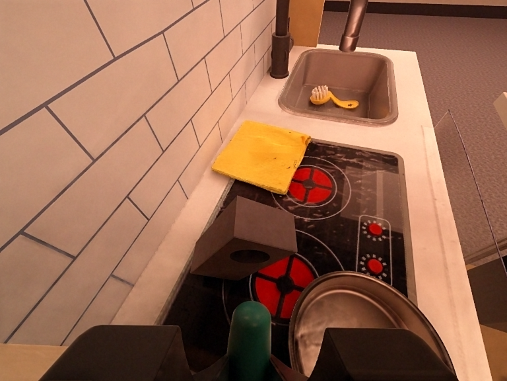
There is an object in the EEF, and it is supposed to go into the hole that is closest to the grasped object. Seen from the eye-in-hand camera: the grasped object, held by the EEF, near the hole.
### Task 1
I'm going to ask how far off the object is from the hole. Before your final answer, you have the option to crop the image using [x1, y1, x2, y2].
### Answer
[150, 161, 370, 381]
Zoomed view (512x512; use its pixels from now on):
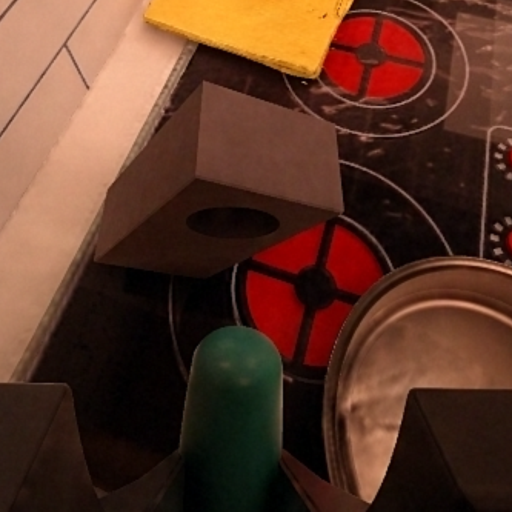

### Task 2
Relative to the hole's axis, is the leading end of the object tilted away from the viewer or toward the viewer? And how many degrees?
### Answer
toward, 32.8 degrees

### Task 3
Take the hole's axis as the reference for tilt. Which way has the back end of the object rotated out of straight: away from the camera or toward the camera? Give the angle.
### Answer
Away from the camera, 32.8°

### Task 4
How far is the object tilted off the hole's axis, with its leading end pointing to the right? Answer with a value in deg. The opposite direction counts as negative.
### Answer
0.8

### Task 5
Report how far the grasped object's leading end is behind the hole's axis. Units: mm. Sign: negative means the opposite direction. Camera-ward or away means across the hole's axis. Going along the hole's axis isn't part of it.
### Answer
5.2

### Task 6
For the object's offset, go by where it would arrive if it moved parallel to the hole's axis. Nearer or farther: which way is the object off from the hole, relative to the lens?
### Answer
Farther
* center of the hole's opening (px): (232, 224)
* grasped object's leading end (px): (238, 332)
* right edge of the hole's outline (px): (279, 225)
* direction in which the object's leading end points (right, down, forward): [0.04, -1.00, 0.06]
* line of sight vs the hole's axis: 71.1 degrees
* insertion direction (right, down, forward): [0.02, -0.81, 0.59]
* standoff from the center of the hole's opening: 25.8 mm
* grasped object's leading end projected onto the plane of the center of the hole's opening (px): (240, 230)
